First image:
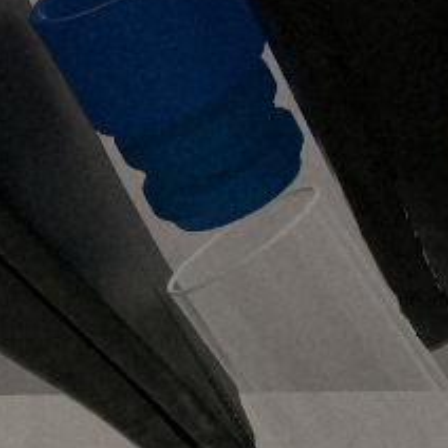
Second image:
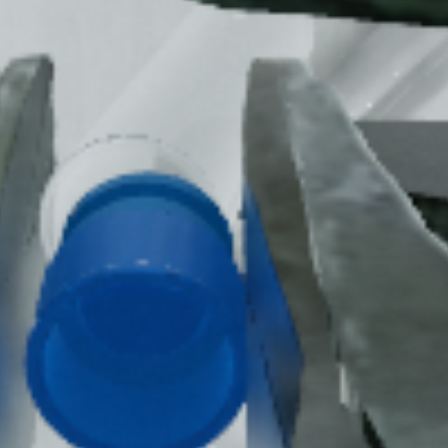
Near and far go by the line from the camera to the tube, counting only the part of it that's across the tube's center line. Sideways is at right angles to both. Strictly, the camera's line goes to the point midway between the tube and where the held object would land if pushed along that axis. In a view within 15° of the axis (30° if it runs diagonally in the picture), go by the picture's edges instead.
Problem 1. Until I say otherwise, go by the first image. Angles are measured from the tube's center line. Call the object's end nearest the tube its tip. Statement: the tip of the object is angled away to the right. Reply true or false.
false
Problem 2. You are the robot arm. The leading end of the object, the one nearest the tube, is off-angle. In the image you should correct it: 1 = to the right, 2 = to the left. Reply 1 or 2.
1
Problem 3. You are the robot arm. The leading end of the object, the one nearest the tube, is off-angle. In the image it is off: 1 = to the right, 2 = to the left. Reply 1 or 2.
2
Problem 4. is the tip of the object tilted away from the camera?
yes
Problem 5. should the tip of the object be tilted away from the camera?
no
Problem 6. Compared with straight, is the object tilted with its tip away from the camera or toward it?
It's tilted with its tip away from the camera.
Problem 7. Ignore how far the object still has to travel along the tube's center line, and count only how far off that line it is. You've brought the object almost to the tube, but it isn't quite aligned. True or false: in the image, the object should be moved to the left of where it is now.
True
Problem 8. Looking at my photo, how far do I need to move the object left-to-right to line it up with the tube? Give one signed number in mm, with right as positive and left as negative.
-1.6 mm
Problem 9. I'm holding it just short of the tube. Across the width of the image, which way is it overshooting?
To the right.
